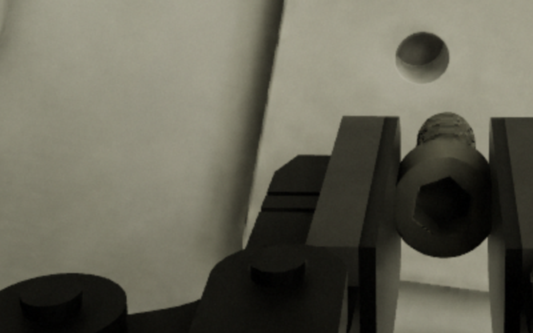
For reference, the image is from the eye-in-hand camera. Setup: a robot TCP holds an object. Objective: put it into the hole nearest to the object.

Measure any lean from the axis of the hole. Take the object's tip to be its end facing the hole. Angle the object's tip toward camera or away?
toward
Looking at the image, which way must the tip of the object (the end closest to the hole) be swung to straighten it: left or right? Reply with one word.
left
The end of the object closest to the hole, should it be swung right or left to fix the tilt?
It should be swung left.
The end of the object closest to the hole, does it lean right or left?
It leans right.
